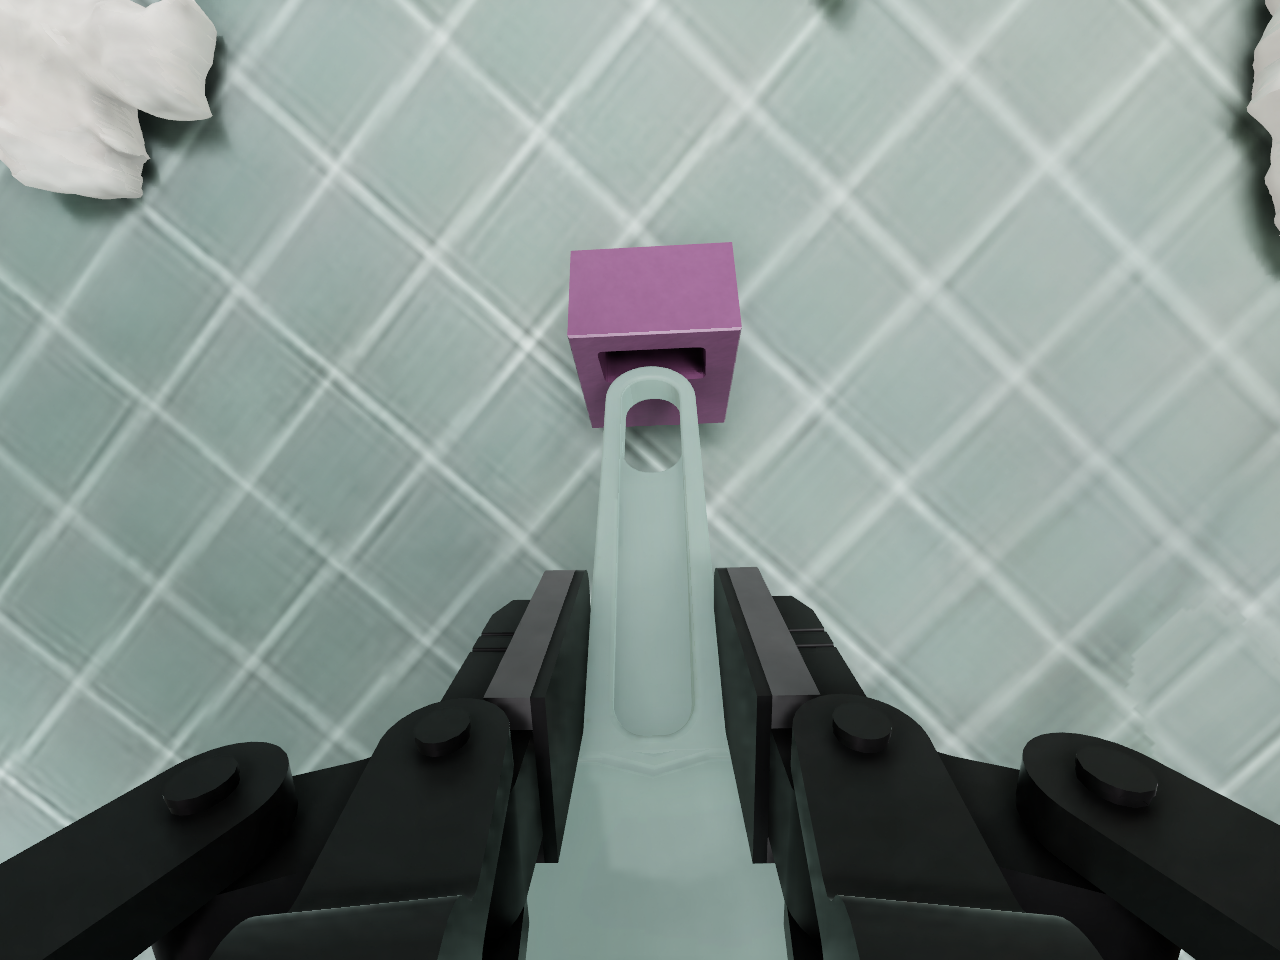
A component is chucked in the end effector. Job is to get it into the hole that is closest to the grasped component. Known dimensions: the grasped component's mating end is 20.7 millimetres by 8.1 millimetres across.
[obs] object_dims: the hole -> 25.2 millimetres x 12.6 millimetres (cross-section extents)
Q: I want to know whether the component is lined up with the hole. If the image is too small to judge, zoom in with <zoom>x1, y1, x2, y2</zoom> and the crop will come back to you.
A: <zoom>450, 240, 920, 710</zoom>
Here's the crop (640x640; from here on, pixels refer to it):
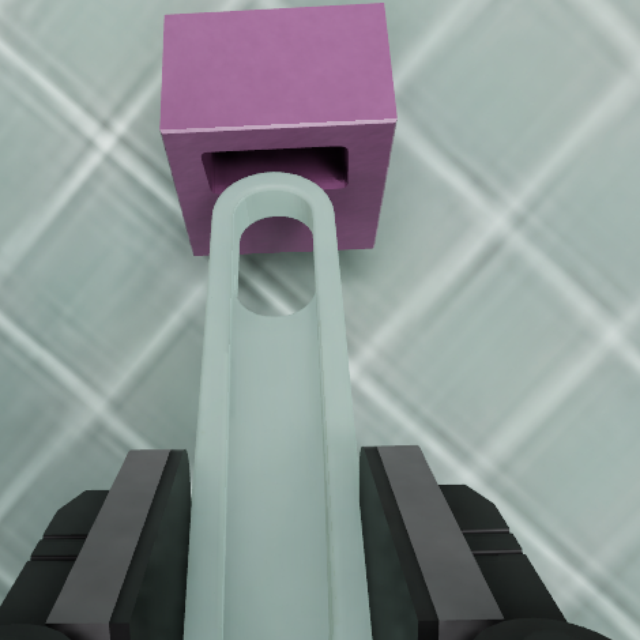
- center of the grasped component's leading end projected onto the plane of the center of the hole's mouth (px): [275, 180]
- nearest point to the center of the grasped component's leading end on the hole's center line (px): [276, 176]
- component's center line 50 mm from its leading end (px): [277, 446]
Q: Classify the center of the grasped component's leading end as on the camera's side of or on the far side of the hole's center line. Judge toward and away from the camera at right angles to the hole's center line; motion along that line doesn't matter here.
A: far side
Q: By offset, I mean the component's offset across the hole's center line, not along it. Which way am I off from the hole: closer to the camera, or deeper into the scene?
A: Deeper into the scene.
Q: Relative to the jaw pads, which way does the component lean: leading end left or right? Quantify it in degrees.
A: right, 1°
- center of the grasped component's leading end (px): [275, 185]
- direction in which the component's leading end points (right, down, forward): [0.01, -0.83, 0.56]
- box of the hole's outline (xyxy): [200, 145, 351, 194]
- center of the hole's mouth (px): [276, 171]
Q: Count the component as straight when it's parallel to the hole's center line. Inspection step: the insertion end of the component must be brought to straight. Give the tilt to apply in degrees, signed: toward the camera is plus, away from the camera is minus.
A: 10°
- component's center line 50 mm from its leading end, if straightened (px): [285, 466]
